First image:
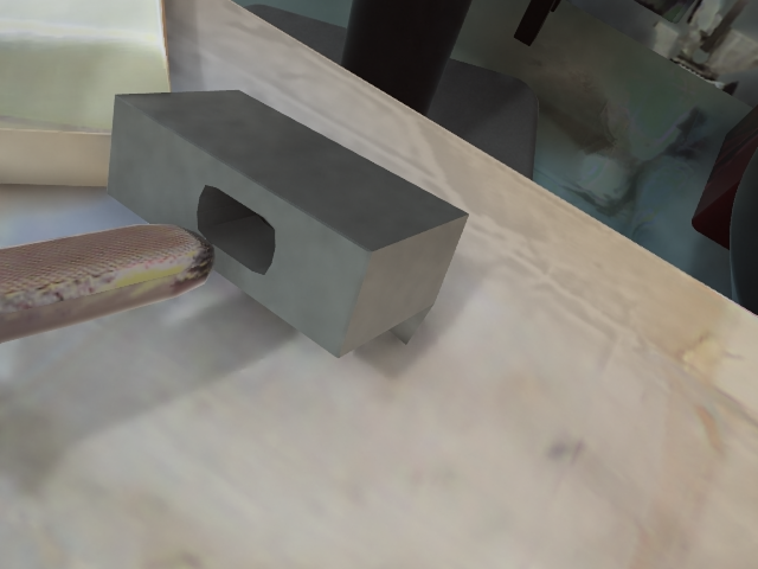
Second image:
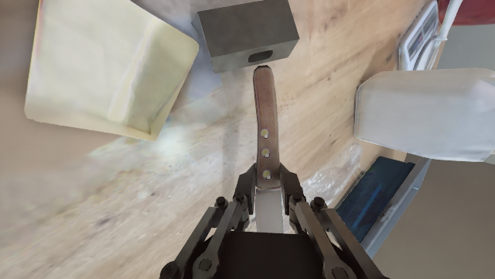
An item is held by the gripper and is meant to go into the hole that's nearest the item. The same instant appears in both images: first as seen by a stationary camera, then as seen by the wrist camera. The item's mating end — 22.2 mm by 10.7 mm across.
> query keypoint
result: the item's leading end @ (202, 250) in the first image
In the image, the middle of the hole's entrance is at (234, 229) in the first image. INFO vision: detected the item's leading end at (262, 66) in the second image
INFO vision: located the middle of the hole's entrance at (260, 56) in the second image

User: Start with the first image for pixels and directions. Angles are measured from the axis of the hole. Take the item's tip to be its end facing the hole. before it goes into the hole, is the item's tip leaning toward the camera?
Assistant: yes
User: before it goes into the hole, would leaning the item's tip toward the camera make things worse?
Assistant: yes
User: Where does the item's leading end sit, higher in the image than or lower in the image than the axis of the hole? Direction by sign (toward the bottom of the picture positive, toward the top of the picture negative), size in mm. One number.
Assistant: 2.7
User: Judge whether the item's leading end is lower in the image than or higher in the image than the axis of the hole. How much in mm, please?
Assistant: Lower, 2.7 mm
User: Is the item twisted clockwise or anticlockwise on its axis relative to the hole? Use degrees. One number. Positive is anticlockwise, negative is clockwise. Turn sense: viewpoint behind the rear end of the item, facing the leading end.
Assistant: 9
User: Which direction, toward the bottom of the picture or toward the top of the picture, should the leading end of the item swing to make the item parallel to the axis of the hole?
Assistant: Up
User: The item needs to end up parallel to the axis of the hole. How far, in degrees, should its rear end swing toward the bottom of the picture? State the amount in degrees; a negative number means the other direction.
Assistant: 4
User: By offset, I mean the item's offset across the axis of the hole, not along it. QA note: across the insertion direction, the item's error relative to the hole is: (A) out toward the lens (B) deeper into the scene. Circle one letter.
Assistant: B
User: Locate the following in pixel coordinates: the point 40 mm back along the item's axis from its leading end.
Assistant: (8, 289)
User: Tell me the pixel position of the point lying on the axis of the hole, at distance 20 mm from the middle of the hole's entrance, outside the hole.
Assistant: (164, 248)
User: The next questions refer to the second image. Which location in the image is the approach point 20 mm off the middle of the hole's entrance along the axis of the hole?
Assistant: (266, 75)
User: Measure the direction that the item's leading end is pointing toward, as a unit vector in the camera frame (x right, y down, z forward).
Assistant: [-0.07, -1.00, -0.02]
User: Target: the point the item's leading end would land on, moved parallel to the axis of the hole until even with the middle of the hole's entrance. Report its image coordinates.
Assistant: (260, 58)
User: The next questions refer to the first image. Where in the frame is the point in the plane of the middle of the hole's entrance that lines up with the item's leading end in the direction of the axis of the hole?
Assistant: (232, 241)
